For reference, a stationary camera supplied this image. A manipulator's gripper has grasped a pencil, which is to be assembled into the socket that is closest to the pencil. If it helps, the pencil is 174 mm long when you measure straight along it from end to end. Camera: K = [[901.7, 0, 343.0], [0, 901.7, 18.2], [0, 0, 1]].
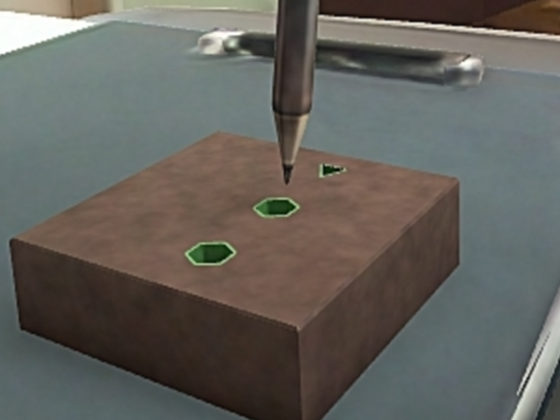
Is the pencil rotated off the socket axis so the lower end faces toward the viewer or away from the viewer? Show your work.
Lower end at (286, 183)
20 mm back along its center line: (293, 78)
If it were straight, that would be at (281, 80)
The difference has a component of 2.7 px away from the viewer
At about 1.65 px/mm, that's 2.7 / 1.65 = 1.6 mm
Its rear end leans asin(1.6 / 20) = 5° that way, so its lower end points toward the viewer
=> Toward
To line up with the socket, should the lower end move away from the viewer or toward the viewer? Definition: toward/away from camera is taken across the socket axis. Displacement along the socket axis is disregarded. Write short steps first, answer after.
Lower end at (286, 183), socket at (276, 207)
Gap along the axis ≈ 5.2 mm
Pushed straight in, it lands at (287, 209)
Its miss has a component of 3.0 px toward the viewer
Scale that way ≈ 2.33 px/mm
Offset = 3.0 / 2.33 = 1.3 mm
=> Away
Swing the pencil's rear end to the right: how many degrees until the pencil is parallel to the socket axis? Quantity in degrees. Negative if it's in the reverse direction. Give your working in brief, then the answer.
Lower end at (286, 183)
20 mm back along its center line: (293, 78)
If it were straight, that would be at (281, 80)
The difference has a component of 11.8 px to the right
At about 5.54 px/mm, that's 11.8 / 5.54 = 2.1 mm
Its rear end leans asin(2.1 / 20) = 6° that way, so its lower end points to the left
=> -6
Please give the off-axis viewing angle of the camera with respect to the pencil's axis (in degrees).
71
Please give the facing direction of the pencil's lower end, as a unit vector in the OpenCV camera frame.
[-0.07, 0.99, 0.14]
